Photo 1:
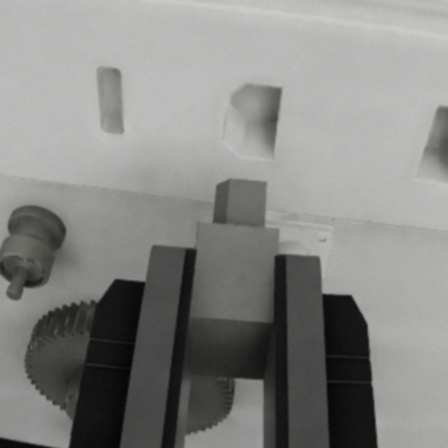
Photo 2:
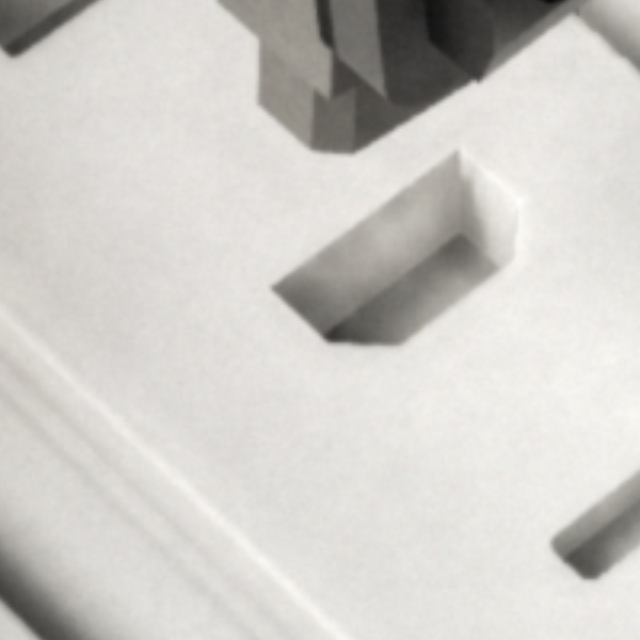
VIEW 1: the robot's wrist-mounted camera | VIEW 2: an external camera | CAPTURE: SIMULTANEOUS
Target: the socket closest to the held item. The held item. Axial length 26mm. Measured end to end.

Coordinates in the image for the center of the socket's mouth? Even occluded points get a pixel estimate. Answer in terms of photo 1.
(251, 122)

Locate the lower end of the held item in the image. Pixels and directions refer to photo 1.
(238, 209)

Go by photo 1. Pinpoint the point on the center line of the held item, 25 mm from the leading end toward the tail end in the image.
(229, 345)

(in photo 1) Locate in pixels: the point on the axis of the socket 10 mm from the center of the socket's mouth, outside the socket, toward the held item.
(245, 159)

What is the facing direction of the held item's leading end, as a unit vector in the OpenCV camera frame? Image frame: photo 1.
[0.02, -0.80, 0.59]

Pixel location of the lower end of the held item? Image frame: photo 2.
(383, 81)

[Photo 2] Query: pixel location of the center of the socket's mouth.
(410, 257)

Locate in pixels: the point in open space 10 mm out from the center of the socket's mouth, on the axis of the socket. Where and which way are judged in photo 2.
(408, 179)

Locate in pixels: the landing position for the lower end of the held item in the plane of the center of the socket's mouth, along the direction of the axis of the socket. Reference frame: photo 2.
(389, 267)

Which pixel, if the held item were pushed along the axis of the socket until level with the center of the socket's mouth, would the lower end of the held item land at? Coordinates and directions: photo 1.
(253, 116)

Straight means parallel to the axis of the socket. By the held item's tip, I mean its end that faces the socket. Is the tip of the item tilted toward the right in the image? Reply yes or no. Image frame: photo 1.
no

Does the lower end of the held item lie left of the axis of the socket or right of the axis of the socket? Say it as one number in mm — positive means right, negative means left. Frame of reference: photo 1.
0

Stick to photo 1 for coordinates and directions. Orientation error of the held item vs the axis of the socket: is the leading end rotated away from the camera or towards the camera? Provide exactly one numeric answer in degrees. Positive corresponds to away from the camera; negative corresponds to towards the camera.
-7

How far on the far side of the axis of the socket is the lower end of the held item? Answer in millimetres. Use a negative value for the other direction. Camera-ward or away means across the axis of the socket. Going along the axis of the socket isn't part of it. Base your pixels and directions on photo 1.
-2

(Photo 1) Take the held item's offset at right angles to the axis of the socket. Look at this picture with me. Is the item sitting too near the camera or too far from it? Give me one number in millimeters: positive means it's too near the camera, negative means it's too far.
+2 mm
